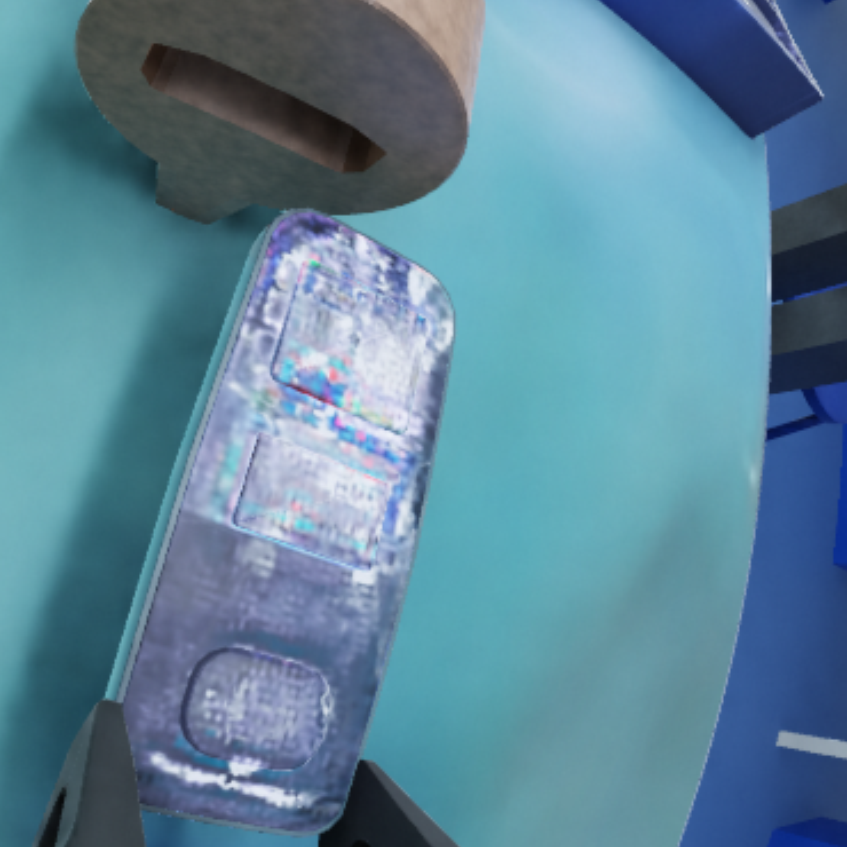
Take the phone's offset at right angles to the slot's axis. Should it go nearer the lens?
Yes
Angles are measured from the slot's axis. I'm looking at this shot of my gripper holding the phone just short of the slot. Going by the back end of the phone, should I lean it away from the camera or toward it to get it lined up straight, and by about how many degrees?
Away from the camera, 7°
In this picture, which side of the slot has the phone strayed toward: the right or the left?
It has strayed toward the right.
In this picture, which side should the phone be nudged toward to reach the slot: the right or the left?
It should be nudged toward the left.
